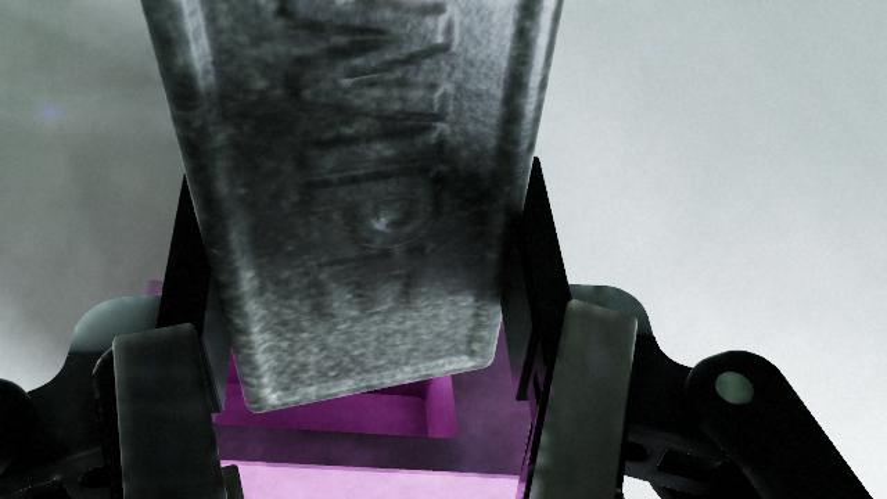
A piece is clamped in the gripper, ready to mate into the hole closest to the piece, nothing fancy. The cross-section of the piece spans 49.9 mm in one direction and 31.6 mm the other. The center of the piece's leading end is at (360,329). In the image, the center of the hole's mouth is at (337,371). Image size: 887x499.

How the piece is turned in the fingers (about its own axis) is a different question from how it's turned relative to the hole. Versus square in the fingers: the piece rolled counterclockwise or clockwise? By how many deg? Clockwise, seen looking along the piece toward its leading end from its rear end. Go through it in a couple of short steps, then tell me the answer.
Across its leading end, its midline runs from (240,351) to (473,308)
Square in the fingers, that would run from (240,332) to (477,325)
So it's rolled about 11° counterclockwise
So: Counterclockwise, 11°
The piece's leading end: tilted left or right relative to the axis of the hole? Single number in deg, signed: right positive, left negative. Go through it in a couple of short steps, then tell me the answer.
Leading end at (360,329)
50 mm back along its center line: (354,156)
If it were straight, that would be at (402,122)
The difference has a component of 40.5 px left
At about 6.0 px/mm, that's 40.5 / 6.0 = 6.8 mm
Its rear end leans asin(6.8 / 50) = 8° that way, so its leading end points right
So: 8
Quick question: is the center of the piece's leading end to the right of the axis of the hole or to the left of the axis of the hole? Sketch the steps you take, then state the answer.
Leading end at (360,329), hole at (337,371)
Gap along the axis ≈ 11.7 mm
Pushed straight in, it lands at (352,367)
Its miss has a component of 13.6 px right
Scale that way ≈ 4.63 px/mm
Offset = 13.6 / 4.63 = 2.9 mm
So: Right
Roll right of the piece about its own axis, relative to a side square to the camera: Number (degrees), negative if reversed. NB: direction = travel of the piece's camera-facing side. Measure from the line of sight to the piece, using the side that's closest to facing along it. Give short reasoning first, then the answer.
Across its leading end, its midline runs from (240,351) to (473,308)
Square to the camera, that would run from (239,334) to (476,323)
So it's rolled about 10° right
So: 10
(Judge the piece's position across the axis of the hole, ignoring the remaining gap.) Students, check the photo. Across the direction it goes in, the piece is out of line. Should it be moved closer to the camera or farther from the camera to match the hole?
Closer
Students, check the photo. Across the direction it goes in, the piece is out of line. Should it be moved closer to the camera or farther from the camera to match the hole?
Closer
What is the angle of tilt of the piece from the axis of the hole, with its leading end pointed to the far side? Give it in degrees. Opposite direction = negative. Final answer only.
13
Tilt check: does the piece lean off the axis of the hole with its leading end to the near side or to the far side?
Far side
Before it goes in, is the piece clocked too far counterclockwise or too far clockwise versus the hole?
counterclockwise
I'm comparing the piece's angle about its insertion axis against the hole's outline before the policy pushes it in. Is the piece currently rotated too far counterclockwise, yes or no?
Yes.
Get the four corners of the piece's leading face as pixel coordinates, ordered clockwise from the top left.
(232,291), (453,253), (494,369), (249,418)
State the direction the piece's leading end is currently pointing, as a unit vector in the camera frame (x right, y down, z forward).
[-0.06, 0.64, 0.77]
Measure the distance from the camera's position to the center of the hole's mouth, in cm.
18.0 cm
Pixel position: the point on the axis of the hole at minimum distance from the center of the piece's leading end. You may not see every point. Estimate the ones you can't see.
(345,333)
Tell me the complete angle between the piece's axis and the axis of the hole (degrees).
15°
